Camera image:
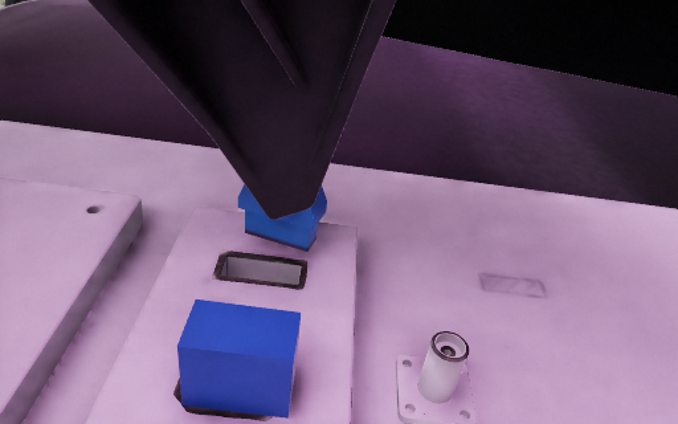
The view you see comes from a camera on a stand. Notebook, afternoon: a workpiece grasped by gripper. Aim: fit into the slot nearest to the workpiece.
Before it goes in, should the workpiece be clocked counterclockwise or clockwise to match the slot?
counterclockwise
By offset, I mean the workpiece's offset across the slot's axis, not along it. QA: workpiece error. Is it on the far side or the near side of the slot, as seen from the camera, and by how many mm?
Far side, 9.7 mm
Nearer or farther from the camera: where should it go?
nearer
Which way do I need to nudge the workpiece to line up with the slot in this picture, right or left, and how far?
Left, 4.5 mm
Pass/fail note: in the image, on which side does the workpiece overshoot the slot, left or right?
Right
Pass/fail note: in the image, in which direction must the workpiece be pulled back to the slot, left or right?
Left
